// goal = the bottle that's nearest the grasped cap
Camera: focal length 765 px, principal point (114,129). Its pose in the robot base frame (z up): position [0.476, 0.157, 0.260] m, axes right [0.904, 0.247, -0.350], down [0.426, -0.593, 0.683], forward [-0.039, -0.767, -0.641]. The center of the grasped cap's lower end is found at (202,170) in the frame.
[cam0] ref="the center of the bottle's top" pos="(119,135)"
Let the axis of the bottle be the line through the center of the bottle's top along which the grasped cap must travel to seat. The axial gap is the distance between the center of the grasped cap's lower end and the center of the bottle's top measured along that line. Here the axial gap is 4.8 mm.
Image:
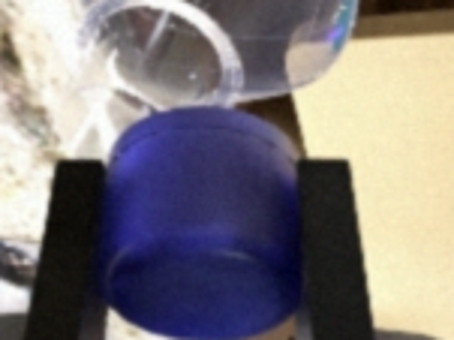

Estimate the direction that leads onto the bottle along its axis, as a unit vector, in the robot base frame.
[0.00, 0.00, -1.00]

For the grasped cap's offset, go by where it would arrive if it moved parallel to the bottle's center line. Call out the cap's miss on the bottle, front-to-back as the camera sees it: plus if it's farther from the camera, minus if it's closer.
-6.3 mm

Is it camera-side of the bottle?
Yes.

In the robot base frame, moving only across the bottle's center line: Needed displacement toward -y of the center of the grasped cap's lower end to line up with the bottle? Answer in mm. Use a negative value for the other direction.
6.8

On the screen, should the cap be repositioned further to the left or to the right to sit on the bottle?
It should be repositioned further to the left.

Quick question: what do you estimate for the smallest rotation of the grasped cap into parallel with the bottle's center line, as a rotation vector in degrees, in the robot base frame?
[2, -15, 0]

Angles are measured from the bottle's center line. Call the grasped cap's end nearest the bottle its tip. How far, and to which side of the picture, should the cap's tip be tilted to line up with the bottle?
15° to the right

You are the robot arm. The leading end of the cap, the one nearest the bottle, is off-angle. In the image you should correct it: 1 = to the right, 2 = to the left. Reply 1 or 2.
1

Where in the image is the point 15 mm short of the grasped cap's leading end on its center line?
(201,251)

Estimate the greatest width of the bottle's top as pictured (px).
147

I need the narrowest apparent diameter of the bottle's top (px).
94

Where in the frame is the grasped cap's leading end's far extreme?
(176,222)

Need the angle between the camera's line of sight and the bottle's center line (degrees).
50

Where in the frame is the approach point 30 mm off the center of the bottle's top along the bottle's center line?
(48,277)

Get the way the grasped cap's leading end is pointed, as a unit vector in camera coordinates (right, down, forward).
[0.09, -0.75, 0.66]

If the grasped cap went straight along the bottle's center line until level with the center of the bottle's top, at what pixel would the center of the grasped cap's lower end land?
(211,149)
